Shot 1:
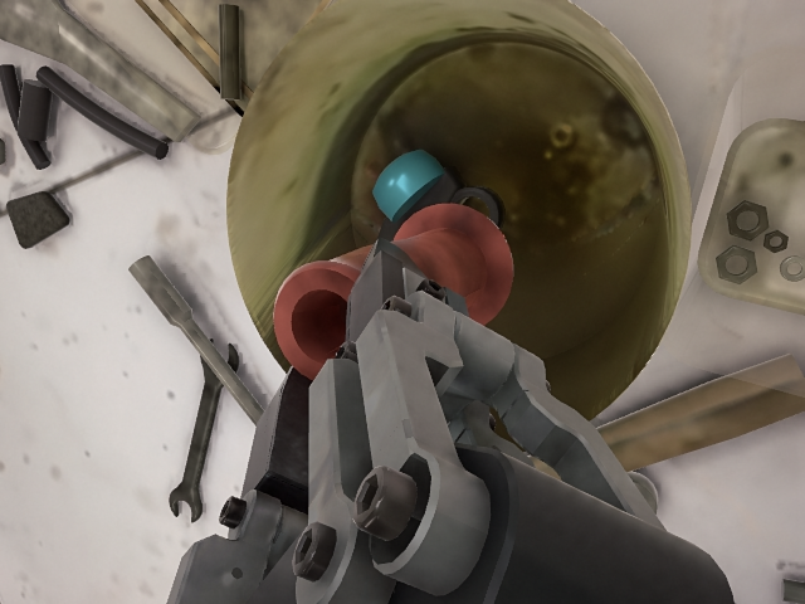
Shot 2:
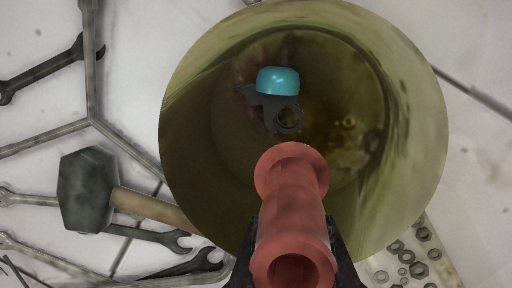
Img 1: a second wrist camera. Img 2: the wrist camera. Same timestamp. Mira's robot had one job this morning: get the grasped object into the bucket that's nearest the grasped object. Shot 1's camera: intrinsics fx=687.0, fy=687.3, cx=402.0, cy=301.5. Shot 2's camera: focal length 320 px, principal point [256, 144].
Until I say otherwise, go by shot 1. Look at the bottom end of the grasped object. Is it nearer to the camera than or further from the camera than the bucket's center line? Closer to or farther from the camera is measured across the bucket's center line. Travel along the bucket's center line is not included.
Nearer
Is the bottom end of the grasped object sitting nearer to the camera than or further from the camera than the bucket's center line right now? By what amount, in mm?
4 mm nearer
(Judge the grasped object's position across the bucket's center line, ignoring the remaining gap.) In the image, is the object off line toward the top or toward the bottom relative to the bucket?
Toward the bottom
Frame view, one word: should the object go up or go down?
up
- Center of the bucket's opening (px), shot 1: [428, 232]
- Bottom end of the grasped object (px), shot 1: [451, 268]
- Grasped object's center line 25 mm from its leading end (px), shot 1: [424, 280]
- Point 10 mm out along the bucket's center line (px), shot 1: [417, 235]
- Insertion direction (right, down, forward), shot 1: [0.39, -0.21, 0.90]
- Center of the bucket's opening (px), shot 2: [295, 150]
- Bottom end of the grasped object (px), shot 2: [291, 176]
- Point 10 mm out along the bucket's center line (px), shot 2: [295, 156]
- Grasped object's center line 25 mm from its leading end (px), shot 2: [291, 195]
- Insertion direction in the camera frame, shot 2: [0.11, -0.28, 0.95]
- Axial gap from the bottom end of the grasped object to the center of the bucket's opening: 3 mm
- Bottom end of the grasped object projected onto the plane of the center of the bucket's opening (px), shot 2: [291, 174]
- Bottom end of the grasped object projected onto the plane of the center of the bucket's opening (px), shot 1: [454, 266]
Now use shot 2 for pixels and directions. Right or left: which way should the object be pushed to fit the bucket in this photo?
It should be pushed to the right.
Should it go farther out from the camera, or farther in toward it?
Farther in toward the camera, 14 mm.
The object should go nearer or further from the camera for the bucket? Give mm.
Nearer, 14 mm.
